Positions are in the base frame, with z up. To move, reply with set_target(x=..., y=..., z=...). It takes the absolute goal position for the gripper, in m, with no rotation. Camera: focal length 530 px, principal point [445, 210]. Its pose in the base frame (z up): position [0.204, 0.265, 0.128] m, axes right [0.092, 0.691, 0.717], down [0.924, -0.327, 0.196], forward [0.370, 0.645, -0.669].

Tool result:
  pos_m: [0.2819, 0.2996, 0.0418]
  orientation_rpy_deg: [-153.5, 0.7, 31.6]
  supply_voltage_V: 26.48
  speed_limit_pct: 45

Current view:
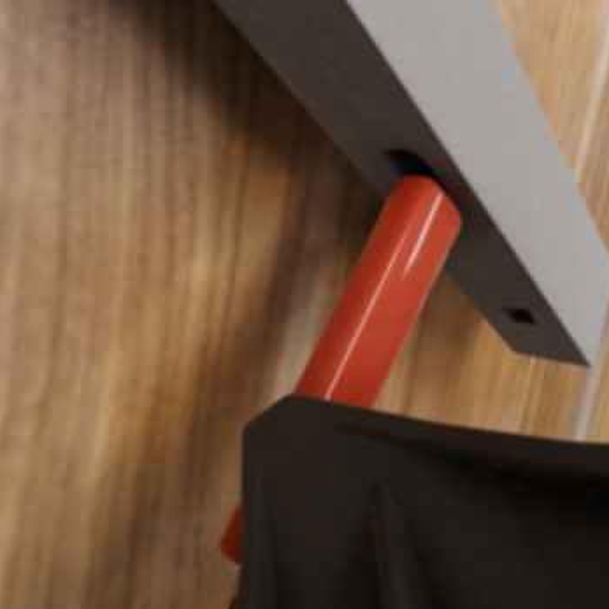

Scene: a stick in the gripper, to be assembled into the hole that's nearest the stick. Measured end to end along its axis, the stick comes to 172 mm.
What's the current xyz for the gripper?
[0.2819, 0.2996, 0.0418]

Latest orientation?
[-153.5, 0.7, 31.6]
